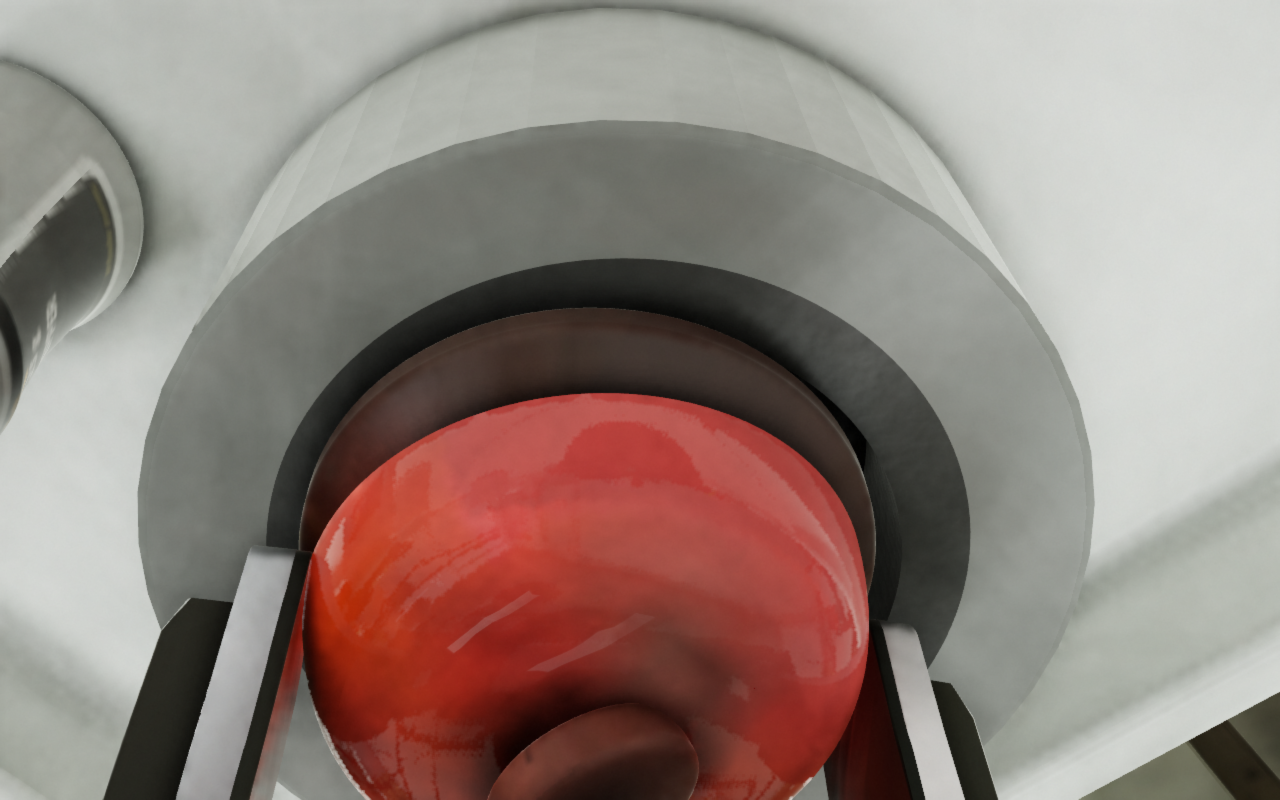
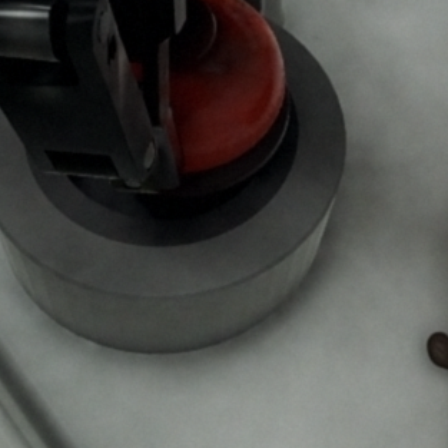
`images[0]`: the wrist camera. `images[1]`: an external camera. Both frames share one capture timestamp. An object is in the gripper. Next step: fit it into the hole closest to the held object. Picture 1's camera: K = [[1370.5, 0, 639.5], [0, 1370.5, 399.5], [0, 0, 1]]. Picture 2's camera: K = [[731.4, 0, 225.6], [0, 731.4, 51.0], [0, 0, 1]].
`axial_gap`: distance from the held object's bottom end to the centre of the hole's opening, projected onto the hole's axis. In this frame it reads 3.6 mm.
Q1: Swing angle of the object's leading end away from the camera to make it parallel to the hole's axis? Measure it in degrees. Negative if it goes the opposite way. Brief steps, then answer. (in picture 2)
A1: Leading end at (183, 103)
30 mm back along its center line: (180, 47)
If it were straight, that would be at (184, 46)
The difference has a component of 0.6 px towards the camera
At about 2.43 px/mm, that's 0.6 / 2.43 = 0.2 mm
Its back end leans asin(0.2 / 30) = 0° that way
=> 0

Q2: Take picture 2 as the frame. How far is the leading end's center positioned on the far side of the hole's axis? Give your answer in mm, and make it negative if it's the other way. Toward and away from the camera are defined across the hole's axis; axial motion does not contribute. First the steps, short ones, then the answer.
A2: Picture 2: leading end at (183, 103), hole at (163, 120)
Picture 1: leading end at (589, 551), hole at (621, 576)
Let g be the gap along the axis, d the offset away from picture 2's camera, and s the offset to the right in picture 2
s ≈ 6.9 mm
In picture 2 it looks 5.4 mm out along the axis: 0.58 g + 0.82 d - 0.02 s = 5.4
In picture 1 it looks -3.9 mm across the axis (right is positive): -1.0 d + 0.04 s = -3.9
Solving: g = 3.6 mm, d = 4.2 mm
=> 4.2

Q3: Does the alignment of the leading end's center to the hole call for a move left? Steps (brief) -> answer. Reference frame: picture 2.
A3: Leading end at (183, 103), hole at (163, 120)
Gap along the axis ≈ 3.6 mm
Pushed straight in, it lands at (183, 110)
Its miss has a component of 20.1 px right
Scale that way ≈ 2.91 px/mm
Offset = 20.1 / 2.91 = 6.9 mm
=> Yes

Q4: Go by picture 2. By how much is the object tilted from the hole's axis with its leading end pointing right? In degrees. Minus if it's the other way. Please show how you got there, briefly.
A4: Leading end at (183, 103)
30 mm back along its center line: (180, 47)
If it were straight, that would be at (184, 46)
The difference has a component of 4.2 px left
At about 3.22 px/mm, that's 4.2 / 3.22 = 1.3 mm
Its back end leans asin(1.3 / 30) = 2° that way, so its leading end points right
=> 2
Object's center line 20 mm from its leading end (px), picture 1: (591, 662)
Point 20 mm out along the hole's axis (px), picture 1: (624, 679)
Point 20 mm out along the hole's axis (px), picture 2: (162, 84)
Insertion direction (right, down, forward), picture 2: [-0.05, 0.65, 0.76]
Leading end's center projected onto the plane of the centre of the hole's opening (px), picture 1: (589, 534)

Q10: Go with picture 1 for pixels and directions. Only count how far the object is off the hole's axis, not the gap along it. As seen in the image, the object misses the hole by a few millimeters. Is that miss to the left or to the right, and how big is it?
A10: To the left, 4.0 mm

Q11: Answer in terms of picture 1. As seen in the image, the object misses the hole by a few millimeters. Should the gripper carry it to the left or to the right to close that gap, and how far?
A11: To the right, 4.0 mm
